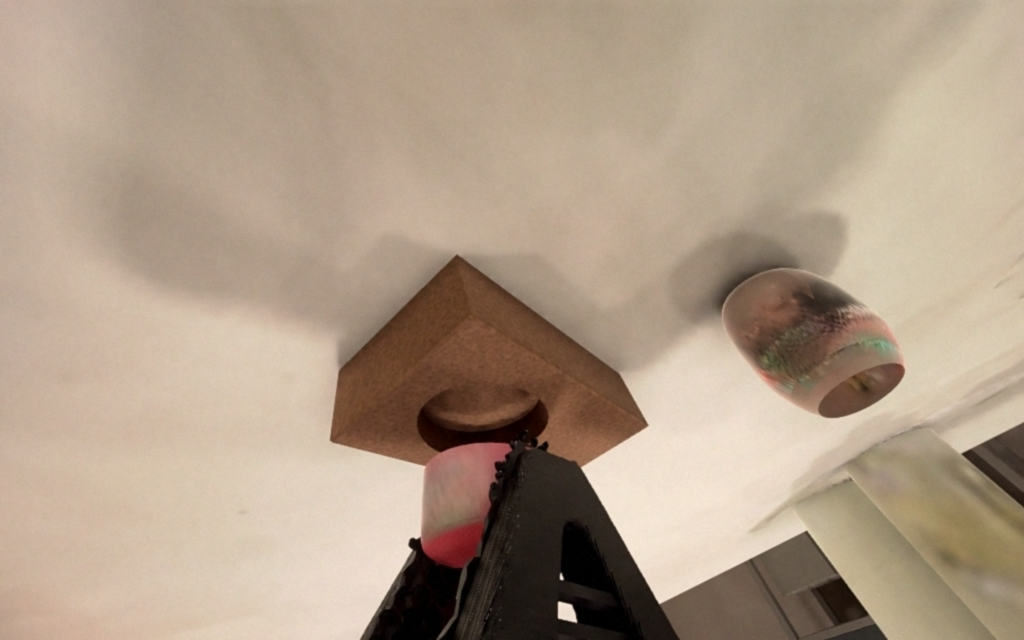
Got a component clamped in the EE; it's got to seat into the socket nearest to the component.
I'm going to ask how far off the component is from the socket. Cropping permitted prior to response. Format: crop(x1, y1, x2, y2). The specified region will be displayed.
crop(320, 310, 600, 590)
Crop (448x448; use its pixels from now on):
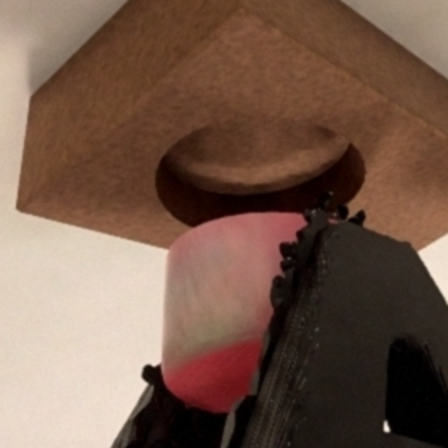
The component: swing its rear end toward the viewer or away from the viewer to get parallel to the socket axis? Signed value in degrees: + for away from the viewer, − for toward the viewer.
0
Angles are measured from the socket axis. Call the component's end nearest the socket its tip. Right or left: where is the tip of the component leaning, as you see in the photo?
right
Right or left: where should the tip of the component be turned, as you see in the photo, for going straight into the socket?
left
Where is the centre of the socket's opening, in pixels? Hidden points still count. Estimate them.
(263, 183)
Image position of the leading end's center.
(280, 269)
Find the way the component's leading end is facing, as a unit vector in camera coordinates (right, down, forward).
[-0.13, -0.68, 0.72]
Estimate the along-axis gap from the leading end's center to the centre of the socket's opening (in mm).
13.5 mm
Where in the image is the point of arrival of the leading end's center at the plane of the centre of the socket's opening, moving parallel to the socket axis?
(262, 185)
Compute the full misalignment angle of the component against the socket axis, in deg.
6°
